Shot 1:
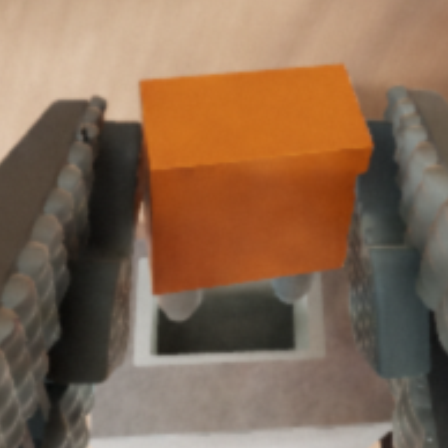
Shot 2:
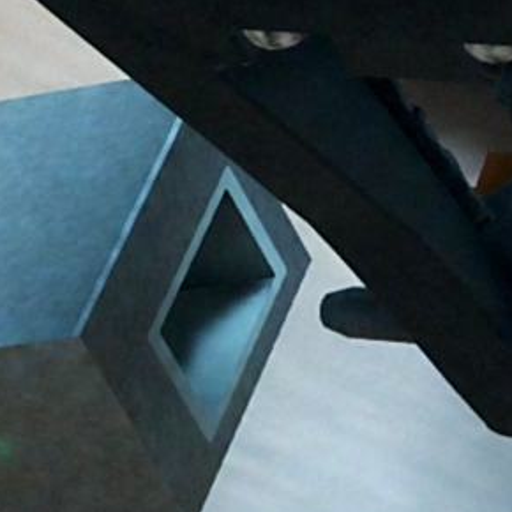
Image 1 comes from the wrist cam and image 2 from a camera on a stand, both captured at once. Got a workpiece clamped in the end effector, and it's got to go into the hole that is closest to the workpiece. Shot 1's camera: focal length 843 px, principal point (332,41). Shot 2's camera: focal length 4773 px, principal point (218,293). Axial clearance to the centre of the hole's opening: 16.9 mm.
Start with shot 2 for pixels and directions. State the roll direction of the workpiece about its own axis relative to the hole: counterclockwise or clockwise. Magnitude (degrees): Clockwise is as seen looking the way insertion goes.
counterclockwise, 8.0°

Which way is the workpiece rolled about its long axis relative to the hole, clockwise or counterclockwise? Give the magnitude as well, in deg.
counterclockwise, 8.0°
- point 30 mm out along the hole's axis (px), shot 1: (240,237)
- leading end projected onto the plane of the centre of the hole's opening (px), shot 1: (230,333)
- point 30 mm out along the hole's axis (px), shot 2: (467,268)

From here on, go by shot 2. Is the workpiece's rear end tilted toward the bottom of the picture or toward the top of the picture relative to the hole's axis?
down
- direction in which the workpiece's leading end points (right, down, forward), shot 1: [-0.13, 0.73, 0.67]
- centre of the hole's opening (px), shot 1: (230,307)

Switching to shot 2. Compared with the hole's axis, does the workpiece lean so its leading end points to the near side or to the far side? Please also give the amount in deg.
near side, 8.5°

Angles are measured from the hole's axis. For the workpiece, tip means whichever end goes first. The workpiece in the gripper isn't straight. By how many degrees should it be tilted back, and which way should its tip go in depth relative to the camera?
8.5°, tip away from the camera
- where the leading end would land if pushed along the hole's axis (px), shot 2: (204,276)
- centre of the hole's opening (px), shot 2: (218,302)

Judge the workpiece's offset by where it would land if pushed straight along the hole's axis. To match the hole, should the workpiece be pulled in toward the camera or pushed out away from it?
Pushed out

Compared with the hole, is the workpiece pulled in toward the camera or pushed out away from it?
Pulled in
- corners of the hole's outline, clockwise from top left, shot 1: (153,266), (305,262), (309,349), (150,355)
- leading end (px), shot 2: (343,256)
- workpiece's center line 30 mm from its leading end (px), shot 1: (251,150)
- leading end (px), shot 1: (235,300)

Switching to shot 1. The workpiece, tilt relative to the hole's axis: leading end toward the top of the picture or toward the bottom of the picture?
down

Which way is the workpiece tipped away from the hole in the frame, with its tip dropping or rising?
dropping
